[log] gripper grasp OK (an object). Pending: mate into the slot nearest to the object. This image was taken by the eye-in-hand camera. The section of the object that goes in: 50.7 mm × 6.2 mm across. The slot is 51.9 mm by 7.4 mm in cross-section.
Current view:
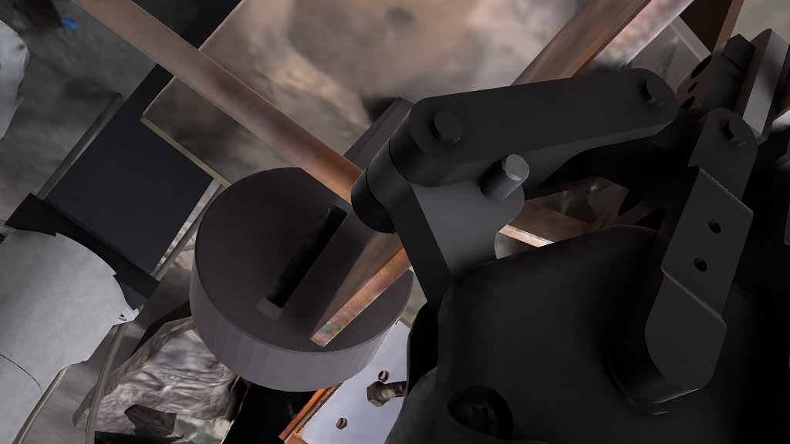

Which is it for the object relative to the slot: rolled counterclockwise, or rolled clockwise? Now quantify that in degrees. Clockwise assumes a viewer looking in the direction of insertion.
counterclockwise, 1°

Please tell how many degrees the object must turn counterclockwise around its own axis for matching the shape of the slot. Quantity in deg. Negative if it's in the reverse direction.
-1

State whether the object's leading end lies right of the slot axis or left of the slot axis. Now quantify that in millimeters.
right, 18.2 mm

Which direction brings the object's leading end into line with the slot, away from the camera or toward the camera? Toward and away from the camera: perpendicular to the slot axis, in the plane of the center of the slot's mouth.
away

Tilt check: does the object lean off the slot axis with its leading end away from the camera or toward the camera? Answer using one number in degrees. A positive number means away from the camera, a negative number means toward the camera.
1
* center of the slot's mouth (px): (308, 253)
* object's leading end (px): (346, 291)
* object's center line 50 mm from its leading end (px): (408, 225)
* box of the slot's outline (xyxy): [264, 203, 348, 308]
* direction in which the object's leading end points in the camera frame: [-0.43, 0.48, 0.76]
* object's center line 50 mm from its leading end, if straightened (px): (382, 211)
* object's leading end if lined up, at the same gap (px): (311, 245)
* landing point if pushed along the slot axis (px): (343, 299)
